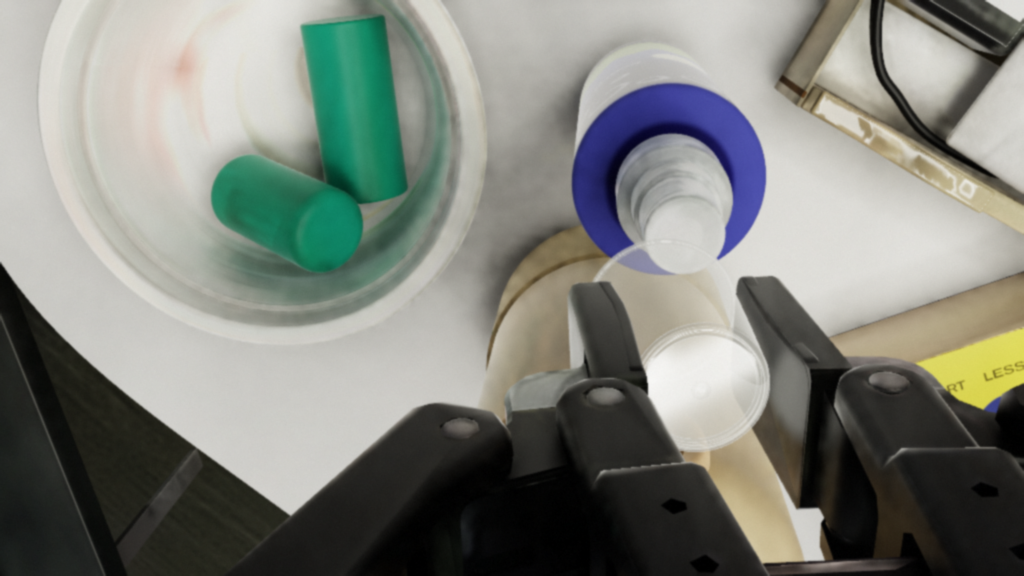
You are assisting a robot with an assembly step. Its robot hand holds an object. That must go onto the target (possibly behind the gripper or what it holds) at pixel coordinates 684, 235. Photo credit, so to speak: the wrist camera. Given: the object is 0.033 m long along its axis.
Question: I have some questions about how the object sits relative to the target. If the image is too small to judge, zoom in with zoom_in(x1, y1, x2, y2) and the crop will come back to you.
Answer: zoom_in(540, 170, 820, 450)
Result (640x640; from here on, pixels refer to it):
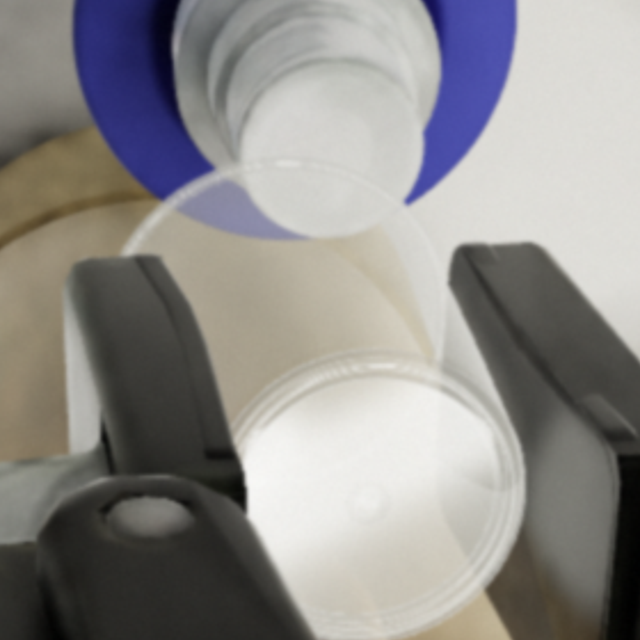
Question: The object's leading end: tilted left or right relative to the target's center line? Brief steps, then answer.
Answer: Leading end at (274, 323)
30 mm back along its center line: (358, 484)
If it were straight, that would be at (300, 477)
The difference has a component of 54.3 px right
At about 15.26 px/mm, that's 54.3 / 15.26 = 3.6 mm
Its tail end leans asin(3.6 / 30) = 7° that way, so its leading end points left
=> left
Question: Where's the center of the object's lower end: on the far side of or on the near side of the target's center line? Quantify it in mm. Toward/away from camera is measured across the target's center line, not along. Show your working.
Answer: Leading end at (274, 323), target at (330, 150)
Gap along the axis ≈ 39.2 mm
Pushed straight on, it lands at (250, 182)
Its miss has a component of 13.3 px to the far side
Scale that way ≈ 10.25 px/mm
Offset = 13.3 / 10.25 = 1.3 mm
=> 1.3 mm to the far side
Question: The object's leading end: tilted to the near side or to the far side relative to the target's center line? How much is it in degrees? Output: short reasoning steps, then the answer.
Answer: If it were straight, the object would be seen about 20° from end-on
It's seen about 23° from end-on
Its tail end leans 23 - 20 = 3° to the far side, so its leading end points to the near side
=> 3° to the near side
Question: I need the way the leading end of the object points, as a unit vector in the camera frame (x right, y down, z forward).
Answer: [-0.05, -0.33, 0.94]
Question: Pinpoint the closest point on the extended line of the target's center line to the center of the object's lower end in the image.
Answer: (370, 286)
